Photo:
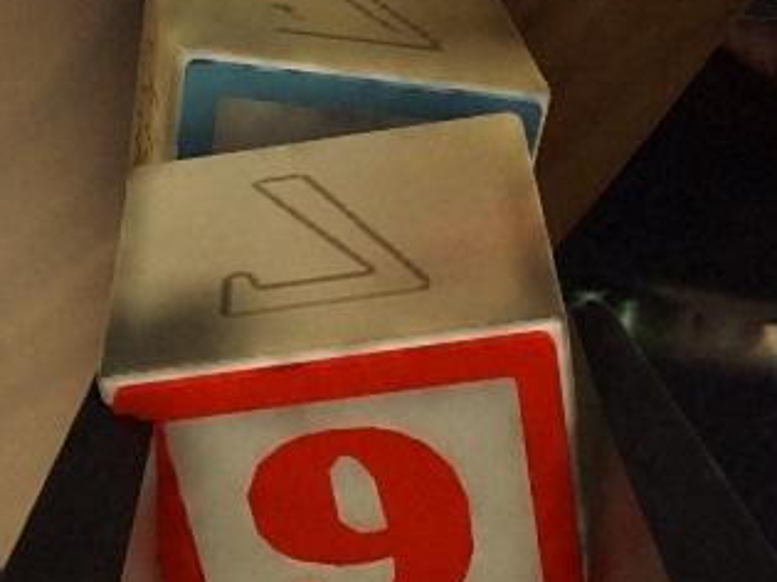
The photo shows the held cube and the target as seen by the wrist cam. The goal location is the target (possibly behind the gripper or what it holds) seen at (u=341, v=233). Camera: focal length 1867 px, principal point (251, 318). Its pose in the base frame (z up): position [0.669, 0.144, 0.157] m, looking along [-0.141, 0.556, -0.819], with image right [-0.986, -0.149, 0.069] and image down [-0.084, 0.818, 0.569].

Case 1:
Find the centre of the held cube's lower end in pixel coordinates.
(352, 297)
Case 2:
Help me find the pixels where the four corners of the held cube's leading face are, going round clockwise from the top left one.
(127, 162), (519, 101), (558, 420), (207, 467)
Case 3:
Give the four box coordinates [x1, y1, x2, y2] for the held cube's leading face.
[127, 101, 558, 467]
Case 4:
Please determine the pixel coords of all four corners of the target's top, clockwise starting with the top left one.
(187, 61), (555, 99), (478, 385), (144, 358)
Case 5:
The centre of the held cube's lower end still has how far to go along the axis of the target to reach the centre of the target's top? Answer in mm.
5.5 mm
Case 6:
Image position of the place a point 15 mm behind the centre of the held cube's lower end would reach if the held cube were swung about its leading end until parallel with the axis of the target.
(376, 413)
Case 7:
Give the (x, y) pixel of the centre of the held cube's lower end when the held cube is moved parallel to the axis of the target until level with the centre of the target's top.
(344, 259)
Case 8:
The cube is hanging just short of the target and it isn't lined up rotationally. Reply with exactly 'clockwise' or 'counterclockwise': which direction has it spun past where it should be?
counterclockwise
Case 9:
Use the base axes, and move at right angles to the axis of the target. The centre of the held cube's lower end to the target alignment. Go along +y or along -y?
-y
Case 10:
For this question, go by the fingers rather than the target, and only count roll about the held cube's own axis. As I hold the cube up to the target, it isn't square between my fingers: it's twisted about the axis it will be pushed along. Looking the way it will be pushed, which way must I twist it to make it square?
Clockwise
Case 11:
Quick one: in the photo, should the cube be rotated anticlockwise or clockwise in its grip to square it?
It should be rotated clockwise in its grip.
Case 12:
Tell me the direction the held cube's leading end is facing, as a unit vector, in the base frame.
[-0.09, -0.02, -1.00]
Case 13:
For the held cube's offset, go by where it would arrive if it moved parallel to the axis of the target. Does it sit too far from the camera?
Yes.
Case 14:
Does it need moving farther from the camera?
No.
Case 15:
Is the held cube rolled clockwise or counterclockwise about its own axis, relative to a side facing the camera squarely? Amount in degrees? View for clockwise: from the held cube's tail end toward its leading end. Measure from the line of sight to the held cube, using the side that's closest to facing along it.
Counterclockwise, 6.8°
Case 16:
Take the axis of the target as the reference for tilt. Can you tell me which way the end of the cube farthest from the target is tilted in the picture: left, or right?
Left
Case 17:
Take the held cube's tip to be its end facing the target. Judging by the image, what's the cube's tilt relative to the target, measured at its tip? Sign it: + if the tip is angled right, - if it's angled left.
5.0°
